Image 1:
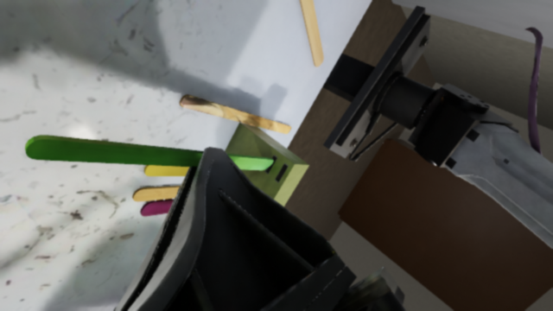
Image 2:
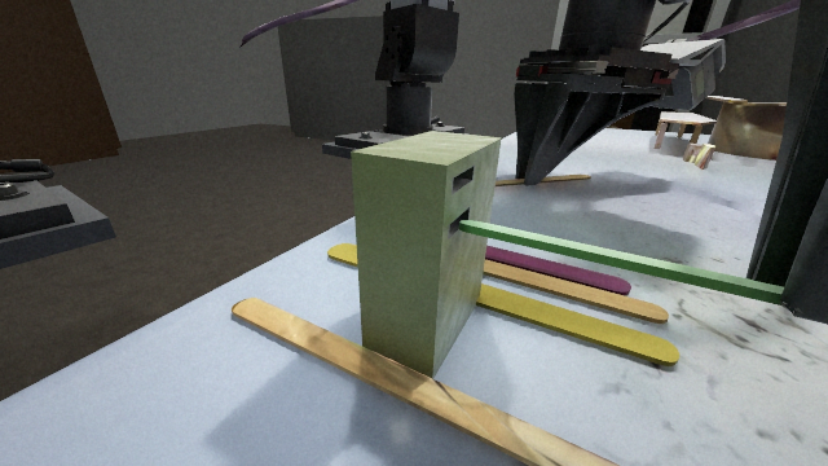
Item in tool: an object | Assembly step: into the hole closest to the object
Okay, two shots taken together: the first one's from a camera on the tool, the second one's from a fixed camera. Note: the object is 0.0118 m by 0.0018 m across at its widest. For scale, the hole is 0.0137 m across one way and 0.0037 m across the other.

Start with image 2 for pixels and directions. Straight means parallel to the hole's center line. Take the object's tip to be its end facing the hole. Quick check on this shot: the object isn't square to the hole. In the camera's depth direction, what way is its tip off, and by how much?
Away from the camera, 2°
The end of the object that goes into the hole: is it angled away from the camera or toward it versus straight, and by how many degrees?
Away from the camera, 2°
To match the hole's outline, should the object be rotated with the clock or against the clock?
against
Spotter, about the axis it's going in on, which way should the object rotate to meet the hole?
Counterclockwise
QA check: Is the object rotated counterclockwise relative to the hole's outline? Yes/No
No
